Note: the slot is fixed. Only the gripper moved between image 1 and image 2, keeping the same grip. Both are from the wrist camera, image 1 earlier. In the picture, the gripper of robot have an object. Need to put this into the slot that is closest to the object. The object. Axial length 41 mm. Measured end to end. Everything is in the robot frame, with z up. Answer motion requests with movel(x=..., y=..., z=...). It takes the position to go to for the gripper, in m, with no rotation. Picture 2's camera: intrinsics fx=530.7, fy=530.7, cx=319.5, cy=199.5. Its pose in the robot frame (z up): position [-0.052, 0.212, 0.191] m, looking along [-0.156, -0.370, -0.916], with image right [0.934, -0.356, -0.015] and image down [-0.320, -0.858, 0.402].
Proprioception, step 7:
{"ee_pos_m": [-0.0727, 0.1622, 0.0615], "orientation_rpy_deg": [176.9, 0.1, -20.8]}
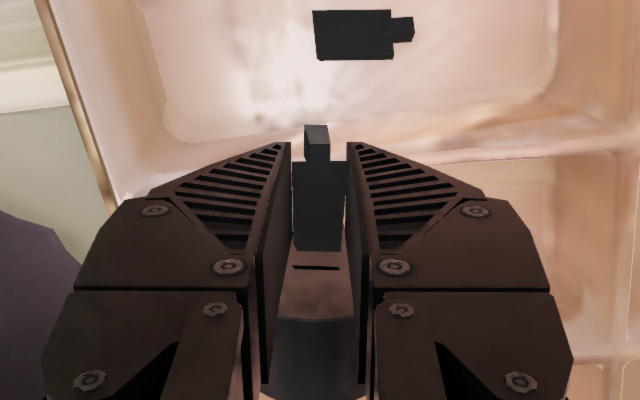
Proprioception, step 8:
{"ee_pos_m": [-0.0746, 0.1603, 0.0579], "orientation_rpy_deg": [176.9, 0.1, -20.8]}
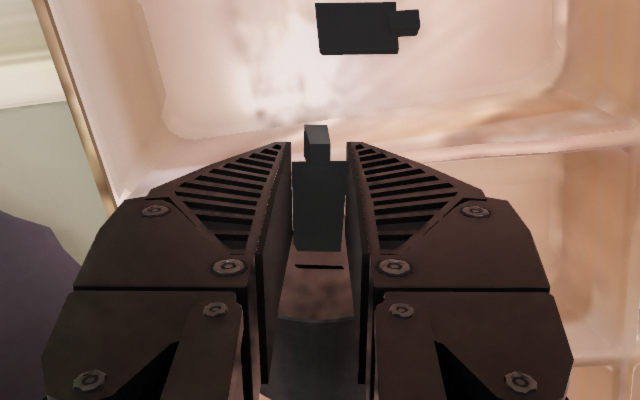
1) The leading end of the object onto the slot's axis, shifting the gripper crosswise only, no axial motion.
movel(x=-0.0742, y=0.1601, z=0.0559)
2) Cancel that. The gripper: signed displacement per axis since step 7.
[-0.0019, -0.0019, -0.0036]
